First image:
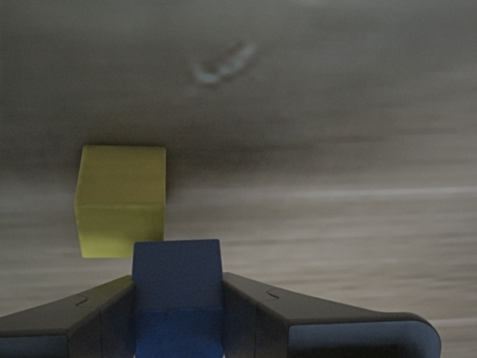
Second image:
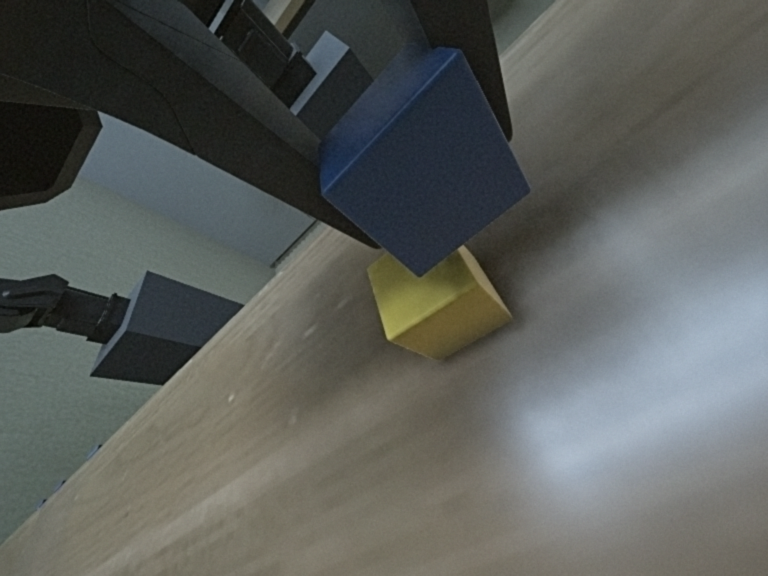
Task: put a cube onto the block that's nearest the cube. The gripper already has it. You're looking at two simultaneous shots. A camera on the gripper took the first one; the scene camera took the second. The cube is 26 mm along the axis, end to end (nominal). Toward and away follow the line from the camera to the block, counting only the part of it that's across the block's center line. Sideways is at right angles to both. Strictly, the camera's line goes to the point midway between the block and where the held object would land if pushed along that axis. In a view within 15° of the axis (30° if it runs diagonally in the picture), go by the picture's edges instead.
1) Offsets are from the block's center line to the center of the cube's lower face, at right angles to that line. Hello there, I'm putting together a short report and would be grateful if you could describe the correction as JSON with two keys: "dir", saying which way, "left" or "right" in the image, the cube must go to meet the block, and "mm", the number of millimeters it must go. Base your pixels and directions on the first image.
{"dir": "left", "mm": 18.0}
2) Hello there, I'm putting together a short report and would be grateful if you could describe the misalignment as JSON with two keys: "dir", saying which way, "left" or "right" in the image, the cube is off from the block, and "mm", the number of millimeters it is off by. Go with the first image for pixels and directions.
{"dir": "right", "mm": 18.0}
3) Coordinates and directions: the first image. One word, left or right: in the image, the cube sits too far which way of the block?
right
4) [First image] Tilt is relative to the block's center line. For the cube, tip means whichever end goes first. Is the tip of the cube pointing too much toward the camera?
No
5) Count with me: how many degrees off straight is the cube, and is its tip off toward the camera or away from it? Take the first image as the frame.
8 degrees, away from the camera.
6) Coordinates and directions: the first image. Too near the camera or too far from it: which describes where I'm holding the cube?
Too far from it.
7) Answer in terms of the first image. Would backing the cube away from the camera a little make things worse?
Yes
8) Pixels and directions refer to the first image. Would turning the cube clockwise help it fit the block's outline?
Yes.
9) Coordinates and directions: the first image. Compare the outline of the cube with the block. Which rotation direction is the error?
Counterclockwise
